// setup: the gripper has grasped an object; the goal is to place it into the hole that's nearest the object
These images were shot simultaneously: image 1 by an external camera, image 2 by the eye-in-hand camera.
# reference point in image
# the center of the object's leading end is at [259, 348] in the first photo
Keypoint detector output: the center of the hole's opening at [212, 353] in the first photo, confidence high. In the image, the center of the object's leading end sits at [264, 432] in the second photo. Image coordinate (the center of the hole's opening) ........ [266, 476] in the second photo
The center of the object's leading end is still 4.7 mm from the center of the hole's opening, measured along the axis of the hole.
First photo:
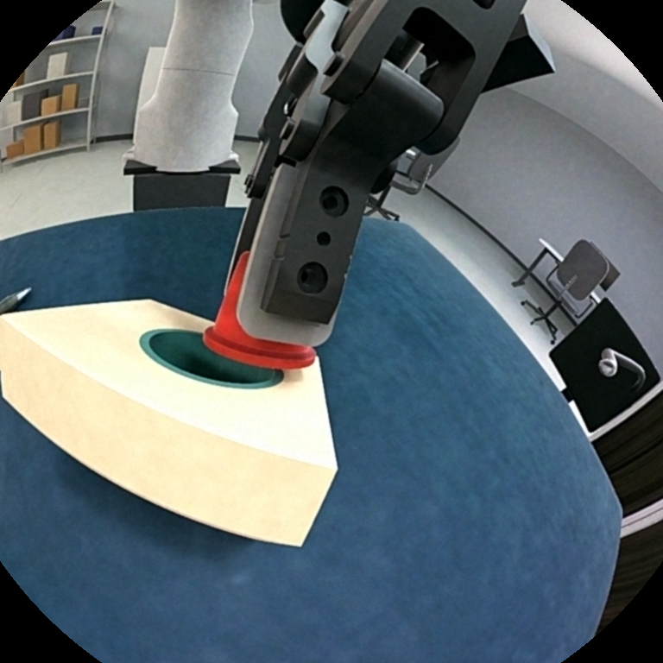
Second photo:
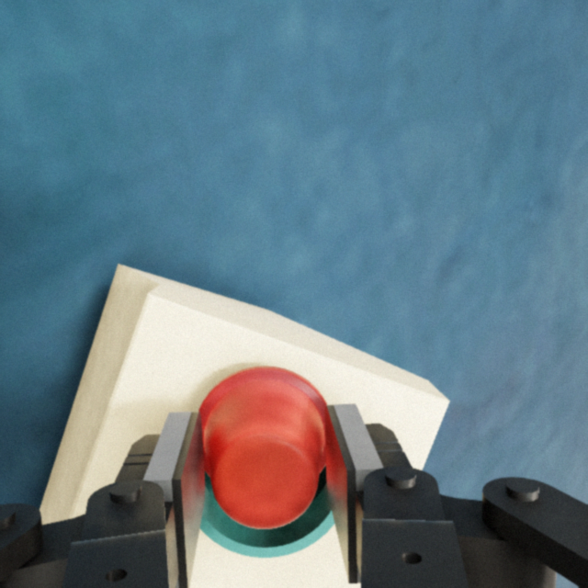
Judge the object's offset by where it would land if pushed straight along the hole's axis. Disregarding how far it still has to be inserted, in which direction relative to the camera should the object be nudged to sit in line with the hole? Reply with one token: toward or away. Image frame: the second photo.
away
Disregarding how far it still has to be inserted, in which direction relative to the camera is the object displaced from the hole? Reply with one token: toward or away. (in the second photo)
toward
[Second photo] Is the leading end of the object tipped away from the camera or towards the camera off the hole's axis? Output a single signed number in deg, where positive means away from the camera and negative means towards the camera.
-5.0
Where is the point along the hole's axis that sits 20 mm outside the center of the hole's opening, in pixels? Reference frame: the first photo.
[231, 285]
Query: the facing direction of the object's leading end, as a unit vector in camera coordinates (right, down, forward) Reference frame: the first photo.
[-0.25, 0.96, 0.14]
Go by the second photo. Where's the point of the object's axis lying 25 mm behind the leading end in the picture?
[265, 480]
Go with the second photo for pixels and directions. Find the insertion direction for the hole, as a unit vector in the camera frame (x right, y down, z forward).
[-0.05, -0.11, 0.99]
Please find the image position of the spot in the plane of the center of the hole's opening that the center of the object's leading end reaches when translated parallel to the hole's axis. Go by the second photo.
[264, 426]
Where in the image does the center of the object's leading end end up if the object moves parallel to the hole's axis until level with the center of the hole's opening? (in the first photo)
[254, 362]
